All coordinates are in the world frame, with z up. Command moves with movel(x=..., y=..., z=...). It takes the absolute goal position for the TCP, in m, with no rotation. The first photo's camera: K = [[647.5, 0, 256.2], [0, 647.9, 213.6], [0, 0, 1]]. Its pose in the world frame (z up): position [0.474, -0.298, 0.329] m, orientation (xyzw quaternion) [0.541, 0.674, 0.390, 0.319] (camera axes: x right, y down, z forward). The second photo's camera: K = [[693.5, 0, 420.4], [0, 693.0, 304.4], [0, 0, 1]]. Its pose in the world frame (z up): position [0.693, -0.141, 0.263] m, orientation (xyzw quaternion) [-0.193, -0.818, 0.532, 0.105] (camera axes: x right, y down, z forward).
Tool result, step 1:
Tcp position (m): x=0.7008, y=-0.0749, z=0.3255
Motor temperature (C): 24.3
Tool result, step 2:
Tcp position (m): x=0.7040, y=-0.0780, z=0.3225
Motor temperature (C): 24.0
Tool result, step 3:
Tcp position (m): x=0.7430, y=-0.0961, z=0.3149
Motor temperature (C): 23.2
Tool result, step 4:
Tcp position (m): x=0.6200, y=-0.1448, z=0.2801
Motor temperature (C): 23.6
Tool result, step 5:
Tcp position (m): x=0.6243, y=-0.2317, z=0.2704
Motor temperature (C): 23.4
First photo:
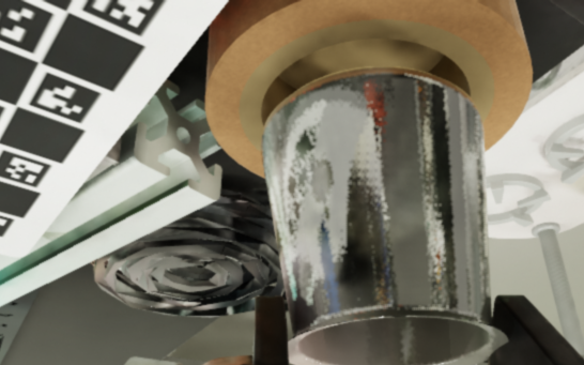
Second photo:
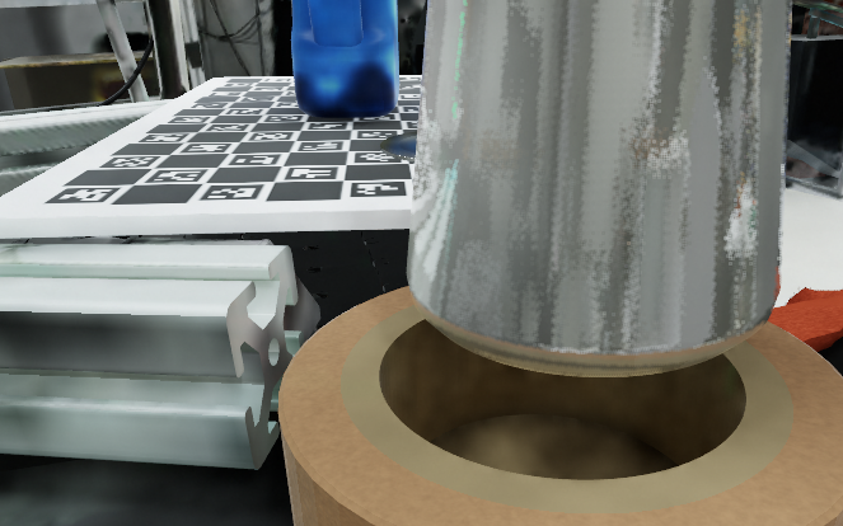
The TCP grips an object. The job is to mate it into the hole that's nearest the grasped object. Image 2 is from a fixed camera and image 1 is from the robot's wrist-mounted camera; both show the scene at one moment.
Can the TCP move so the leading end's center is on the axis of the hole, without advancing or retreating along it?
movel(x=0.6313, y=-0.2294, z=0.2704)
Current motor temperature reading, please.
23.4 C
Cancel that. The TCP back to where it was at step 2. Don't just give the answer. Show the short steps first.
Now at x=0.6243, y=-0.2317, z=0.2704
Move by x=0.0797, y=0.1537, z=0.0521
x: 0.6243 + 0.0797 = 0.7040
y: -0.2317 + 0.1537 = -0.0780
z: 0.2704 + 0.0521 = 0.3225
=> movel(x=0.7040, y=-0.0780, z=0.3225)
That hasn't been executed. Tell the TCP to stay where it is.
movel(x=0.6243, y=-0.2317, z=0.2704)
